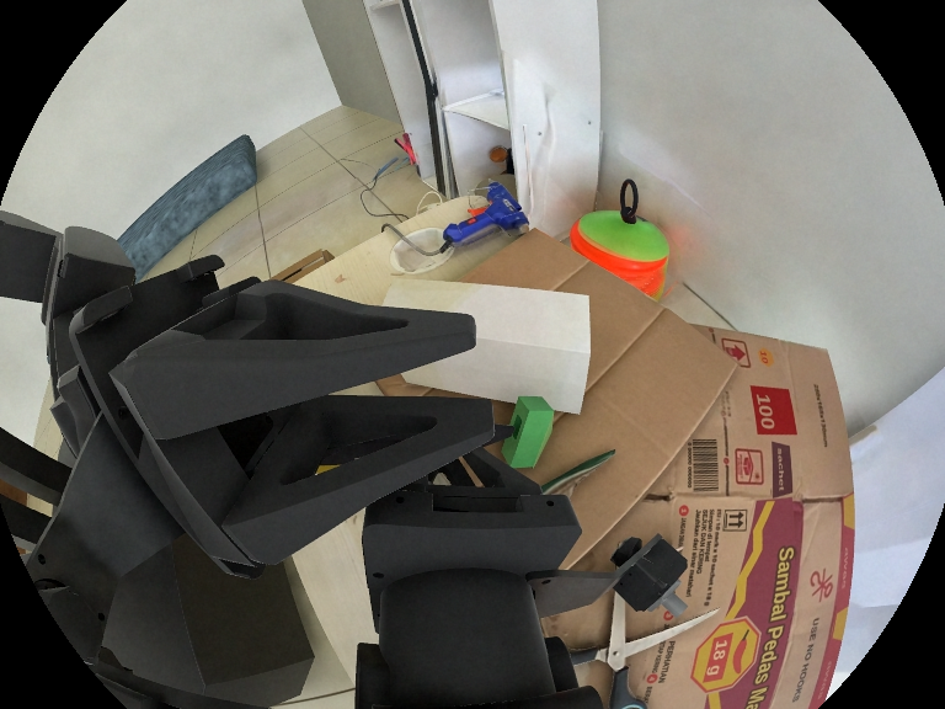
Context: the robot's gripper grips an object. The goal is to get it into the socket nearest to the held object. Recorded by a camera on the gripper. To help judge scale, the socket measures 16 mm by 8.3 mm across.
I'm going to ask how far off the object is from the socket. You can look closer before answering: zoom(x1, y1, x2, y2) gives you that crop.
zoom(450, 380, 580, 510)
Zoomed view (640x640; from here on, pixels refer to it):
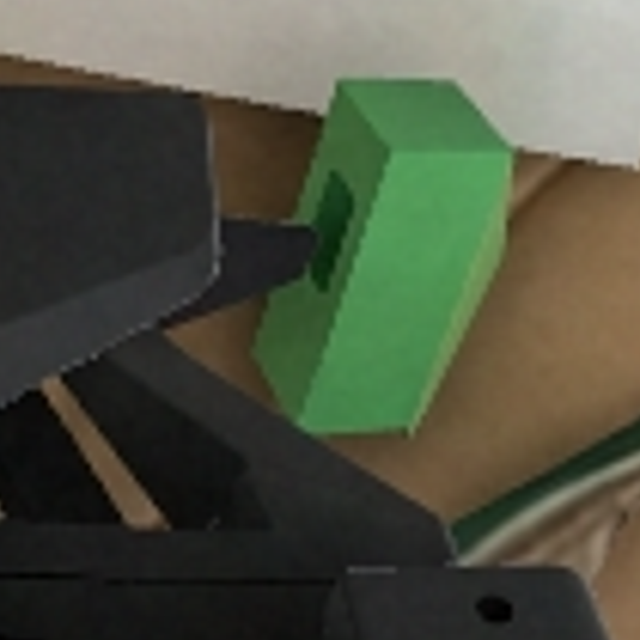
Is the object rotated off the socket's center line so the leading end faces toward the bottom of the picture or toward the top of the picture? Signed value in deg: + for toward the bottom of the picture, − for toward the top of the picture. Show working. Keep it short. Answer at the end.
Leading end at (311, 251)
10 mm back along its center line: (242, 261)
If it were straight, that would be at (240, 252)
The difference has a component of 9.1 px toward the bottom of the picture
At about 7.89 px/mm, that's 9.1 / 7.89 = 1.2 mm
Its tail end leans asin(1.2 / 10) = 7° that way, so its leading end points toward the top of the picture
=> -7
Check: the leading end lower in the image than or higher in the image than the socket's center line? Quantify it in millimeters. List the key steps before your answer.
Leading end at (311, 251), socket at (328, 231)
Gap along the axis ≈ 4.7 mm
Pushed straight in, it lands at (343, 250)
Its miss has a component of 19.6 px toward the bottom of the picture
Scale that way ≈ 7.6 px/mm
Offset = 19.6 / 7.6 = 2.6 mm
=> 2.6 mm lower
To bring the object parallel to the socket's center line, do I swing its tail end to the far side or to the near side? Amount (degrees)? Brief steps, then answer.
If it were straight, the object would be seen about 63° from end-on
It's seen about 60° from end-on
Its tail end leans 63 - 60 = 3° to the near side, so its leading end points to the far side
=> 3° to the far side
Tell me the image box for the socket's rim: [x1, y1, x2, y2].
[301, 163, 357, 298]
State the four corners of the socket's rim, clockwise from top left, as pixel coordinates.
(332, 163), (357, 199), (323, 298), (301, 261)
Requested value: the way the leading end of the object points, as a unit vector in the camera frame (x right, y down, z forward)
[0.91, -0.02, 0.40]
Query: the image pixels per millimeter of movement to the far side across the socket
3.5
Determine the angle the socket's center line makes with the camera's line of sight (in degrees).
63
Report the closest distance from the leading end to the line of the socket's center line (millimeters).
5.0
